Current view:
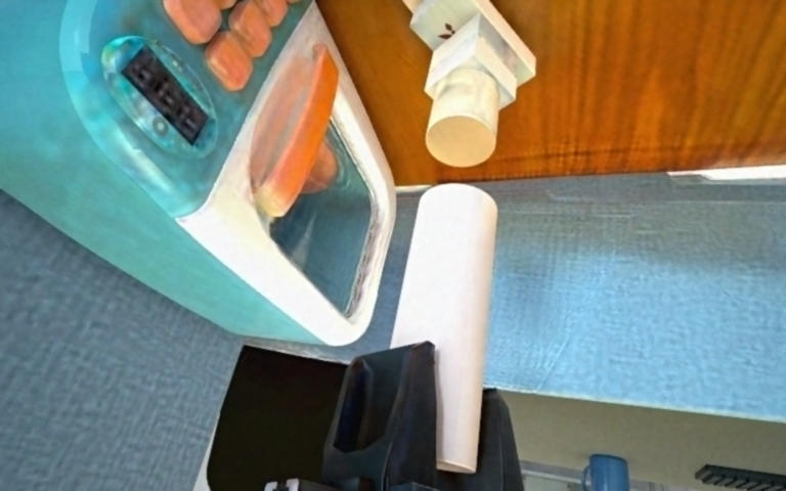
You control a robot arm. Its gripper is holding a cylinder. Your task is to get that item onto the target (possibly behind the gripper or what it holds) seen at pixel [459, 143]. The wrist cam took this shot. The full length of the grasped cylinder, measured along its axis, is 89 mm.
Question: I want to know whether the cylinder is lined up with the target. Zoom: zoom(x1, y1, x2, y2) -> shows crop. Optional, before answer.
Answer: zoom(270, 20, 690, 440)
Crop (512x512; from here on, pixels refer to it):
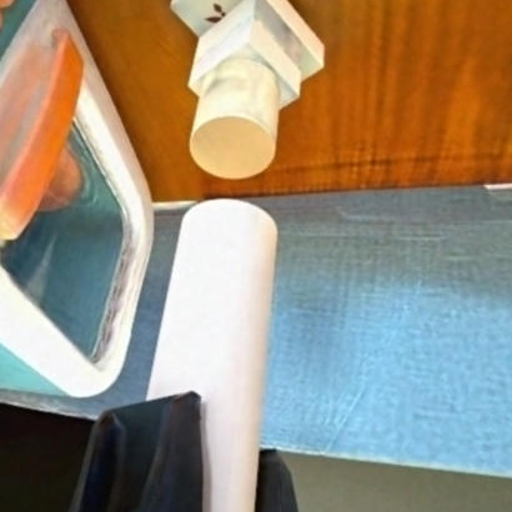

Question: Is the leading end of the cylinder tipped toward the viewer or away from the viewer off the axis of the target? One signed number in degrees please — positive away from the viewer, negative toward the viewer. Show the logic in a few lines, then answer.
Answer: If it were straight, the cylinder would be seen about 52° from end-on
It's seen about 53° from end-on
Its tail end leans 53 - 52 = 1° away from the viewer, so its leading end points toward the viewer
Answer: -1

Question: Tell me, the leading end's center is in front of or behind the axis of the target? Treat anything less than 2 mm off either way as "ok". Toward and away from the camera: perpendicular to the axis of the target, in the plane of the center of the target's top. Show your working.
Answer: Leading end at (228, 229), target at (231, 149)
Gap along the axis ≈ 33.4 mm
Pushed straight on, it lands at (239, 154)
Its miss has a component of 3.3 px away from the viewer
Scale that way ≈ 2.14 px/mm
Offset = 3.3 / 2.14 = 1.5 mm
Answer: ok

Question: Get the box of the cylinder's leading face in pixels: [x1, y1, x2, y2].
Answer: [182, 198, 277, 256]

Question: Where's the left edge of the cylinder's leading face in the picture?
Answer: (182, 222)

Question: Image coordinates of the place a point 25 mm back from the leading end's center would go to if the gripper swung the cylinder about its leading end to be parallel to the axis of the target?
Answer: (218, 297)
